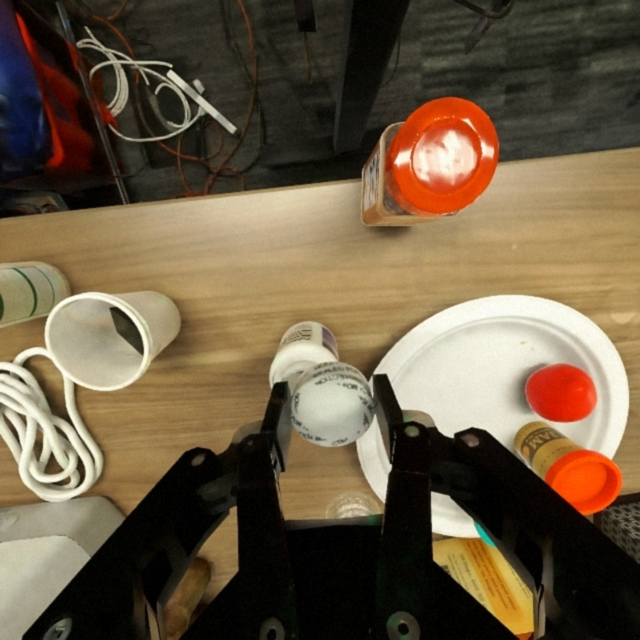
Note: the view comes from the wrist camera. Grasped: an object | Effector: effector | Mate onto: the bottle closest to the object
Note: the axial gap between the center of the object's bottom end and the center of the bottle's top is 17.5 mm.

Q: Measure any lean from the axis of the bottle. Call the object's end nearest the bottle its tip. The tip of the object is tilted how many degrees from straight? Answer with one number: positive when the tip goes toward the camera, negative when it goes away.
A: +5°
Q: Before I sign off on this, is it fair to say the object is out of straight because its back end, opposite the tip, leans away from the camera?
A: Yes
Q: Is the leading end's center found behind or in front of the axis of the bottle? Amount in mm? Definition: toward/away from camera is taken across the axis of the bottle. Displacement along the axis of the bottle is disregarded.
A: 9.3 mm in front
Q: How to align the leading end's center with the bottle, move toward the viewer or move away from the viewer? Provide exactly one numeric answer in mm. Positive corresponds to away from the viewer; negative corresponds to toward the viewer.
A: 9.3
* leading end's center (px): (331, 394)
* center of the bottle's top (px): (303, 394)
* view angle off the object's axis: 33°
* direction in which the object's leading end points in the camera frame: [0.00, -0.33, 0.94]
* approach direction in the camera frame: [0.00, -0.24, 0.97]
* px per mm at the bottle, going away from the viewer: 1.6
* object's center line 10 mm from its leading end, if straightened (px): (332, 403)
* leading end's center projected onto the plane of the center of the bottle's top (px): (330, 379)
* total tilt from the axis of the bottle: 5°
